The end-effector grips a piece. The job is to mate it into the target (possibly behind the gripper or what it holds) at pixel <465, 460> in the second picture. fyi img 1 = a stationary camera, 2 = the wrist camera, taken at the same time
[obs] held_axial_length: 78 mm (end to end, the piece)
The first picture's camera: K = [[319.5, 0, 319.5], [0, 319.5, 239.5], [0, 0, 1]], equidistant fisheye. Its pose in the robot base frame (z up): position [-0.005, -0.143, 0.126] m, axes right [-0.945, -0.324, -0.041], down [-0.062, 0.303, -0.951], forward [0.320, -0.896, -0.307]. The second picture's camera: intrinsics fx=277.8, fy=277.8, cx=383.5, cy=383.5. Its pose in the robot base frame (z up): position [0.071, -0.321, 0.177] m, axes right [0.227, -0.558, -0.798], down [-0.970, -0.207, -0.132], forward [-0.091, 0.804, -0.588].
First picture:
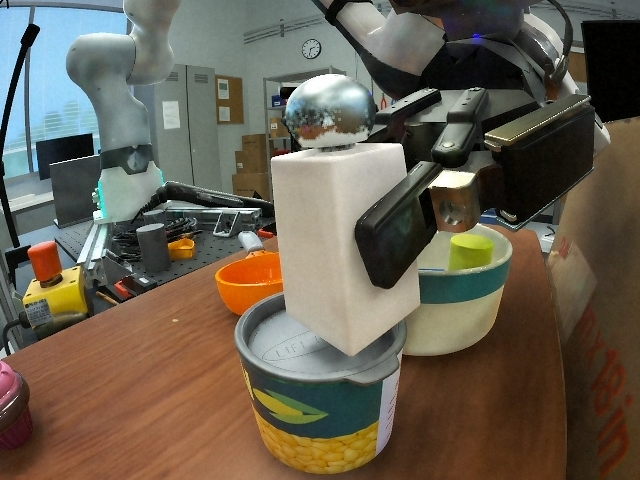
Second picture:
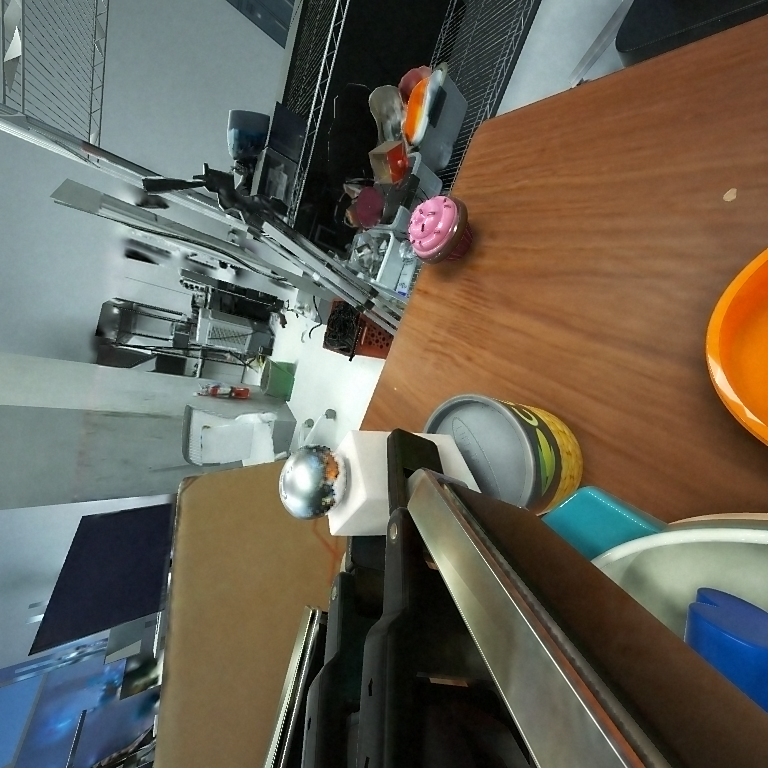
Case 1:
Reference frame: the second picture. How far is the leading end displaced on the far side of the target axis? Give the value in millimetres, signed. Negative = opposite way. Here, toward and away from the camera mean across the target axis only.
8
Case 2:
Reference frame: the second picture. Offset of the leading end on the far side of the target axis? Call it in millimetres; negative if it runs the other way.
8
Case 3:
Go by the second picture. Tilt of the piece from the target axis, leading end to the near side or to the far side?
Near side
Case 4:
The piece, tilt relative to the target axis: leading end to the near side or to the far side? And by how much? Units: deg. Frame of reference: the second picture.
3° to the near side
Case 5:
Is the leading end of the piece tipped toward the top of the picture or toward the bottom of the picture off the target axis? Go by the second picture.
Down
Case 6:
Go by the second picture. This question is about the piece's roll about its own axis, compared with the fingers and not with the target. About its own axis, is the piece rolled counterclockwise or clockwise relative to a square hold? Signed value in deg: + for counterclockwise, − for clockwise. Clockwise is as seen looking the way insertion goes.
-3
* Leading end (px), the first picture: (353, 311)
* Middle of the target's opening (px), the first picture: (320, 322)
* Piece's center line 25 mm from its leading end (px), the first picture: (346, 247)
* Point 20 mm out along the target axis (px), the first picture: (317, 275)
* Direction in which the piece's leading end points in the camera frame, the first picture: [0.13, 0.92, 0.37]
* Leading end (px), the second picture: (444, 484)
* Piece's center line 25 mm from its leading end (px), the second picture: (404, 483)
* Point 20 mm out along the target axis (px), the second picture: (437, 461)
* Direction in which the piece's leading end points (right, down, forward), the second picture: [0.83, 0.21, 0.52]
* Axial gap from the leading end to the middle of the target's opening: 8 mm
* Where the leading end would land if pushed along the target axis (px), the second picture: (455, 483)
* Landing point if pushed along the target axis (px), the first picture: (352, 330)
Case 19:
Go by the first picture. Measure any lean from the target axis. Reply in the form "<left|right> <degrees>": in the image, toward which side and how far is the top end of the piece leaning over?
left 5
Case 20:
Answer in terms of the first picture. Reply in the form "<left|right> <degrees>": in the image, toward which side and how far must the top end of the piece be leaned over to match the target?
right 5
